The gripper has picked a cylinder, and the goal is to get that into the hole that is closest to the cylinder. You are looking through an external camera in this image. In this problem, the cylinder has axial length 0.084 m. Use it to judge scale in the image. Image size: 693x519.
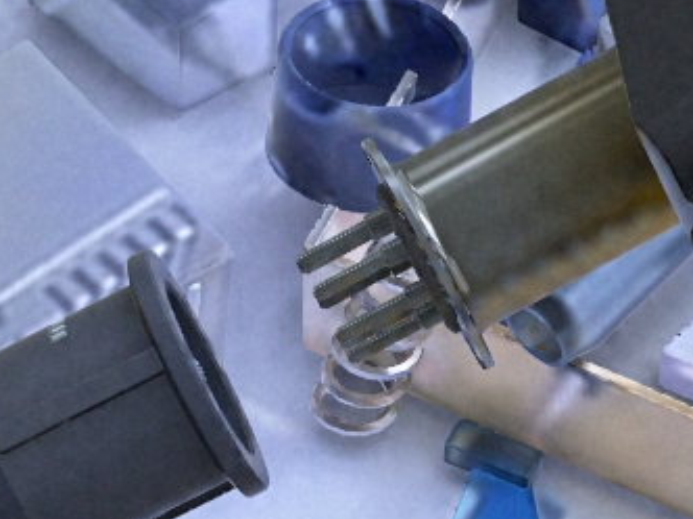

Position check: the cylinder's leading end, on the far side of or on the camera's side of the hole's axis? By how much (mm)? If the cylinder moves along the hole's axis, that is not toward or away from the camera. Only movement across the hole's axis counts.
Hard to tell from this view: somewhere between 2.0 mm to the camera's side and 9.0 mm to the far side. A closer look or another angle would help.

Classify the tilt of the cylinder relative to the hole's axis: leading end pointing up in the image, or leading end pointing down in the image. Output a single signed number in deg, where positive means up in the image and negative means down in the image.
-2

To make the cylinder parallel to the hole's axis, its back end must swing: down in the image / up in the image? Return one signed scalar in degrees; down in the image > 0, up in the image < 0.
2

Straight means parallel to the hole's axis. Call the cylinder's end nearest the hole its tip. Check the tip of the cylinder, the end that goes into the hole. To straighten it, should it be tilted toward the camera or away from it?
Away from it

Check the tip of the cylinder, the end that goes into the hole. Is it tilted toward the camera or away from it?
Toward the camera

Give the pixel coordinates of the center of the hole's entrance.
(208, 367)

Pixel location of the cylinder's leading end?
(322, 311)

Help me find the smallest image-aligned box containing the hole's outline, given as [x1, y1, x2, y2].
[165, 282, 252, 453]

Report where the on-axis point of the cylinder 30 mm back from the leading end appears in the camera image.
(561, 181)

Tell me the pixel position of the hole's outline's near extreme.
(200, 371)

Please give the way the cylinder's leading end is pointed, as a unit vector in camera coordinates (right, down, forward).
[-0.88, 0.48, 0.02]

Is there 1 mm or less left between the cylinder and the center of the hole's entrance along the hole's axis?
no

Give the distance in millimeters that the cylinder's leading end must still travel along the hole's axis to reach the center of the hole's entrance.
14.1 mm

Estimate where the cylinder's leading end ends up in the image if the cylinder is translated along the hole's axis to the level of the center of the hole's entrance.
(208, 367)

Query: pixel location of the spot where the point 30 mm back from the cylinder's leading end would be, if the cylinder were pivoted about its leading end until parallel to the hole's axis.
(565, 189)

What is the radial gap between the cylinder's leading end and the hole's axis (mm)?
0.0 mm
